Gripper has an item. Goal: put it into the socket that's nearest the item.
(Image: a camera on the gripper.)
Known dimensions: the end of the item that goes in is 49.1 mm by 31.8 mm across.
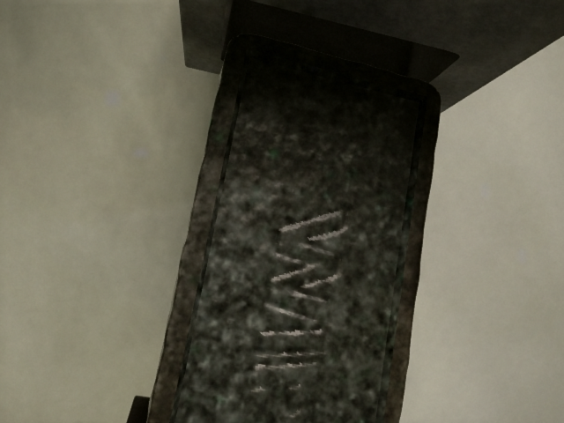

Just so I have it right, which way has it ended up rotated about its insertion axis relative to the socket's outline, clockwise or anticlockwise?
Clockwise
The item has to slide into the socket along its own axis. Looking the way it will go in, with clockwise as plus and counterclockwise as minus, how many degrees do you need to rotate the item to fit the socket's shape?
-3°
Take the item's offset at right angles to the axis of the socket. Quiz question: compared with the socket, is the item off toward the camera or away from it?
Away from it
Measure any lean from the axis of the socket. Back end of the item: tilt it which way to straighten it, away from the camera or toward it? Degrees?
Away from the camera, 3°
